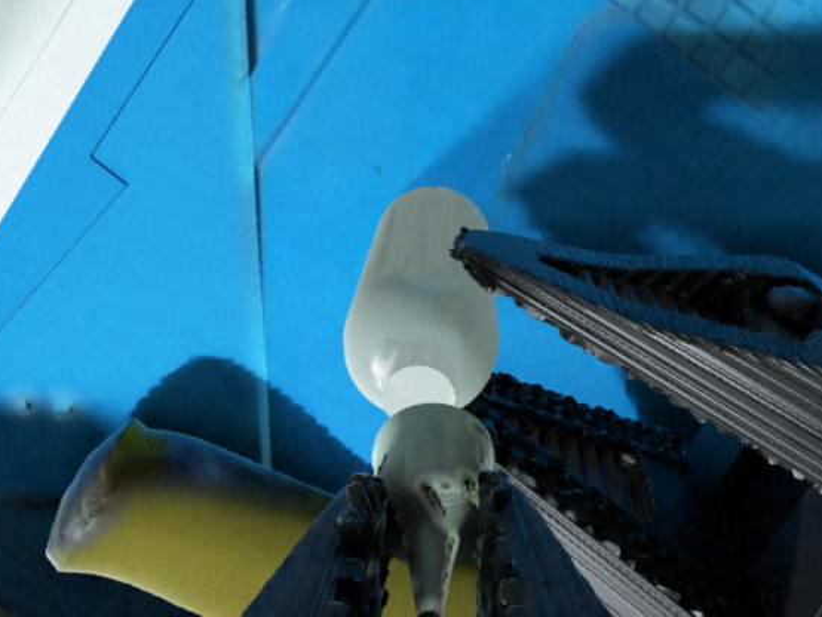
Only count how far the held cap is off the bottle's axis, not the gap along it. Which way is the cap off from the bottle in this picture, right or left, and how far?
Right, 2.6 mm
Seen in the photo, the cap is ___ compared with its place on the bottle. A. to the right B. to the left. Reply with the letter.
A
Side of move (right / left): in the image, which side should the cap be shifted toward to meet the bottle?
Left
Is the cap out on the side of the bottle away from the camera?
No
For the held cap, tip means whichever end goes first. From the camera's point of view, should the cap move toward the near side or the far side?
Toward the far side.
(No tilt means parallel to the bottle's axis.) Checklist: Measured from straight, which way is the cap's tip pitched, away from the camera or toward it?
The tip is pitched 7.7° toward the camera.
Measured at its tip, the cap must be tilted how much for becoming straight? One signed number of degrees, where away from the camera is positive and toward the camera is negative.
+7.7°
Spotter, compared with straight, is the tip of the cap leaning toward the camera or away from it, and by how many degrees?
Toward the camera, 7.7°
